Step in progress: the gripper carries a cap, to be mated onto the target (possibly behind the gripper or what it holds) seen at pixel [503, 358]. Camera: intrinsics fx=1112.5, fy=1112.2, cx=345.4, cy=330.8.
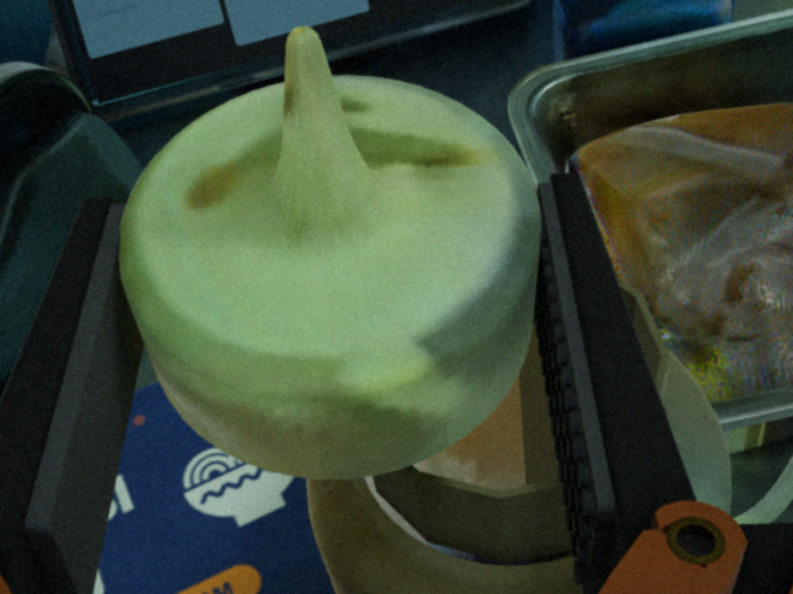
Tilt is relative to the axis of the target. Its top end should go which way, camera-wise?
Away from the camera.
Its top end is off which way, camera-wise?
Toward the camera.
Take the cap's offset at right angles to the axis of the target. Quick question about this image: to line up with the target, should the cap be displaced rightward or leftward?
It should be displaced rightward.
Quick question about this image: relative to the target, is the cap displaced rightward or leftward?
It's displaced leftward.
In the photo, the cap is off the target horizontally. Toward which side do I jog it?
The right side
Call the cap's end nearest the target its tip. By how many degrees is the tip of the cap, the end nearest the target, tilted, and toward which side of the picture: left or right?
4° to the left
